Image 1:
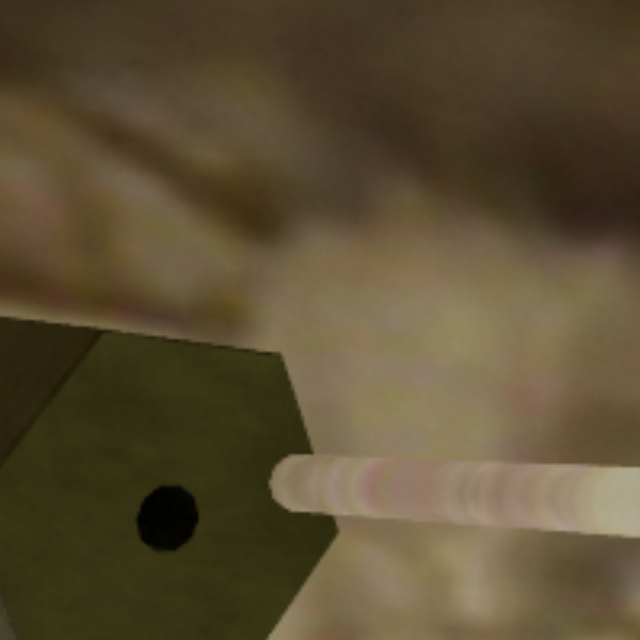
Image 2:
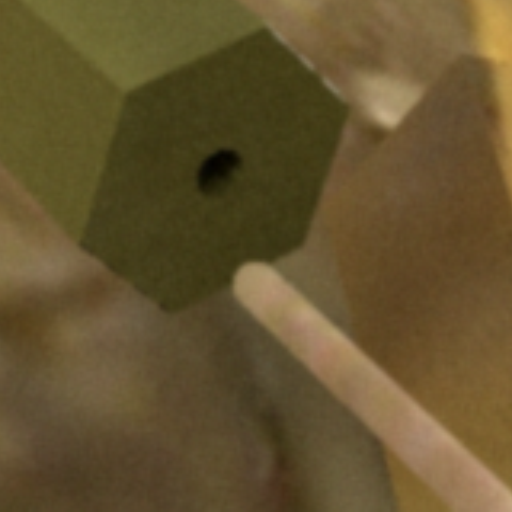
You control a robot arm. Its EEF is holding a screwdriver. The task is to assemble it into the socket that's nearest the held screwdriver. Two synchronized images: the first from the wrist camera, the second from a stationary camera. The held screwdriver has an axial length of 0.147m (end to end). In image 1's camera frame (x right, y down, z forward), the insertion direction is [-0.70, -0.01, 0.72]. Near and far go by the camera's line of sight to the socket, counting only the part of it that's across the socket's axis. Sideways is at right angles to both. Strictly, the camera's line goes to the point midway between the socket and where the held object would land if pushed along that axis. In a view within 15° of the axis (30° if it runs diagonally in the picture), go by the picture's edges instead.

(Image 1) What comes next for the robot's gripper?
Swing the screwdriver's back end 4 degrees down in the image and 2 degrees farther from the camera, pivoting on its leading end. Shift the screwdriver 4.2 mm down in the image and 3.2 mm closer to the camera. Then push it straight in.
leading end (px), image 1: (284, 481)
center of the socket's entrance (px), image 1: (167, 518)
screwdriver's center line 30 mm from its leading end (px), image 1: (540, 496)
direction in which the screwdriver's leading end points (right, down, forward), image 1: [-0.68, 0.07, 0.73]
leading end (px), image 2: (243, 272)
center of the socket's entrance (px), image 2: (220, 173)
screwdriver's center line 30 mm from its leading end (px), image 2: (475, 495)
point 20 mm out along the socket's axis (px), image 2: (349, 286)
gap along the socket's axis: 8.6 mm
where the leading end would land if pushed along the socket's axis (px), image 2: (192, 224)
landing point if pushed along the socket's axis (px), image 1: (222, 469)
